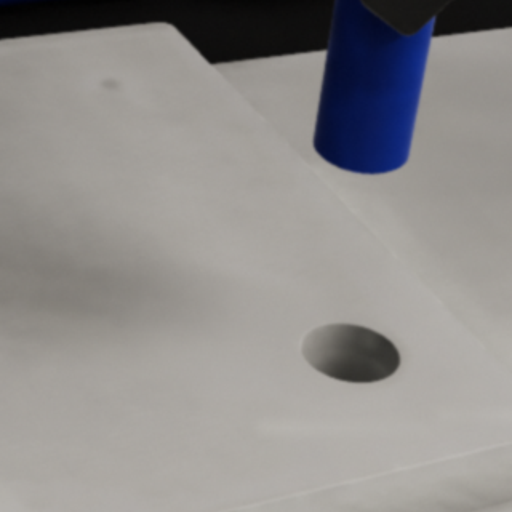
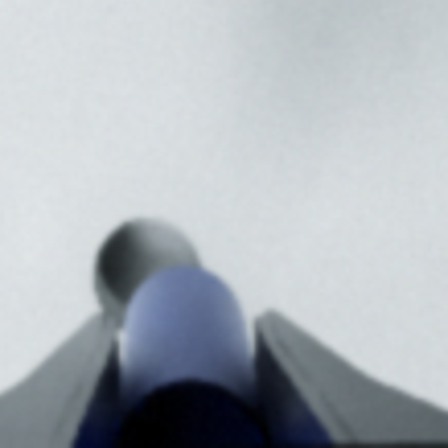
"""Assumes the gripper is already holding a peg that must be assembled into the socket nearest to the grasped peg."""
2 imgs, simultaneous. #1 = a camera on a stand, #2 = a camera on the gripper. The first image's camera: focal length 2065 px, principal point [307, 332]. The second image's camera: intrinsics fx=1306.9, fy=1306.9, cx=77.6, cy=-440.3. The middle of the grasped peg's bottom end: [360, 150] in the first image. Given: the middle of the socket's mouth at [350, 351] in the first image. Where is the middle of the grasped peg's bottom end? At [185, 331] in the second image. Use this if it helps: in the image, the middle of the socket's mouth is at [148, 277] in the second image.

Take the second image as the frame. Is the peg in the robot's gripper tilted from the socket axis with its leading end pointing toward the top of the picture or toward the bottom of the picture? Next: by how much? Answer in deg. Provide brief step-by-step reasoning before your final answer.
Leading end at [185, 331]
30 mm back along its center line: [190, 409]
If it were straight, that would be at [191, 416]
The difference has a component of 7.6 px toward the top of the picture
At about 10.55 px/mm, that's 7.6 / 10.55 = 0.7 mm
Its rear end leans asin(0.7 / 30) = 1° that way, so its leading end points toward the bottom of the picture
So: 1° down

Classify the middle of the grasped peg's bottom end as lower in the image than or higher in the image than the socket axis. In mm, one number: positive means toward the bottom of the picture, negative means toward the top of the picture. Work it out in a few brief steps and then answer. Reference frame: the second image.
Leading end at [185, 331], socket at [148, 277]
Gap along the axis ≈ 37.4 mm
Pushed straight in, it lands at [180, 259]
Its miss has a component of 18.6 px toward the top of the picture
Scale that way ≈ 7.05 px/mm
Offset = 18.6 / 7.05 = 2.6 mm
So: -2.6
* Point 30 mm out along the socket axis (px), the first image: [380, 203]
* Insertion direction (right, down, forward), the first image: [-0.15, 0.81, 0.56]
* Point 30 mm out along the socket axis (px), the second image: [147, 336]
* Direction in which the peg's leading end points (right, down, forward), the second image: [0.06, 0.29, 0.96]
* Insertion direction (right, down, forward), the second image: [0.06, 0.26, 0.96]
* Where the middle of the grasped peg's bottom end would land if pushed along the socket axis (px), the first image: [324, 336]
